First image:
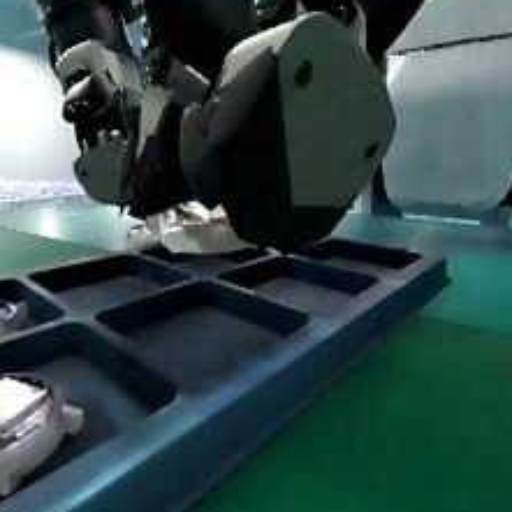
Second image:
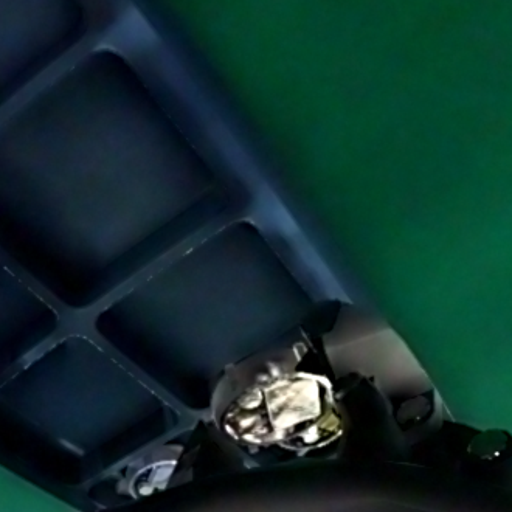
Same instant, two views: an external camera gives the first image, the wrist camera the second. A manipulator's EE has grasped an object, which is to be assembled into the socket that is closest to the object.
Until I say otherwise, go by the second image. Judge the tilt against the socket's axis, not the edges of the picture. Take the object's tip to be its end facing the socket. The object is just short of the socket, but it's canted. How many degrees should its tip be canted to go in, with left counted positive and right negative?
-3°
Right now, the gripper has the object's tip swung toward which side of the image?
Left
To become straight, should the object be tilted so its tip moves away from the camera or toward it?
It should be tilted so its tip moves away from the camera.
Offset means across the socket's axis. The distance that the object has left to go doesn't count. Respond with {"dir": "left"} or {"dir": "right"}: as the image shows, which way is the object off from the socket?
{"dir": "right"}
